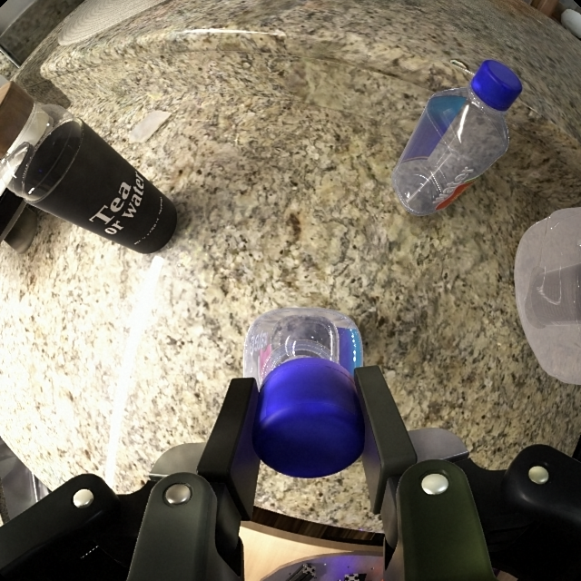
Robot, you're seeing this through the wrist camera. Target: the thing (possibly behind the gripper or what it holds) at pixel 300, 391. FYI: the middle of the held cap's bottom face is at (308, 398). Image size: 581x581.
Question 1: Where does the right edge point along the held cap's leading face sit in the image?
(357, 396)
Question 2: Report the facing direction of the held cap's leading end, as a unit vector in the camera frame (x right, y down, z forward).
[0.03, -0.28, 0.96]
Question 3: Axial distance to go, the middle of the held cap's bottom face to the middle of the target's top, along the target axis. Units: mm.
Unclear from nearly end-on: about 3 to 14 mm. A side view would settle it.
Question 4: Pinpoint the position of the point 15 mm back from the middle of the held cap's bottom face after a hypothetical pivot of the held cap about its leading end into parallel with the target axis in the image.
(308, 413)
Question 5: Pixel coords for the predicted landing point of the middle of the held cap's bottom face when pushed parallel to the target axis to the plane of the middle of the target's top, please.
(308, 392)
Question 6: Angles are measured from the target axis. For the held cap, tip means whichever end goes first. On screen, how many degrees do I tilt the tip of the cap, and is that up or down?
23°, down
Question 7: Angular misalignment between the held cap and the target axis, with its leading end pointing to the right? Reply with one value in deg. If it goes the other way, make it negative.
-2
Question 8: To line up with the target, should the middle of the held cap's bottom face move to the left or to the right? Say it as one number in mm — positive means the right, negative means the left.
-2.9
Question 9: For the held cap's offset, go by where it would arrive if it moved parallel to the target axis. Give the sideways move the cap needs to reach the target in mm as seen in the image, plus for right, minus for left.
-2.9 mm
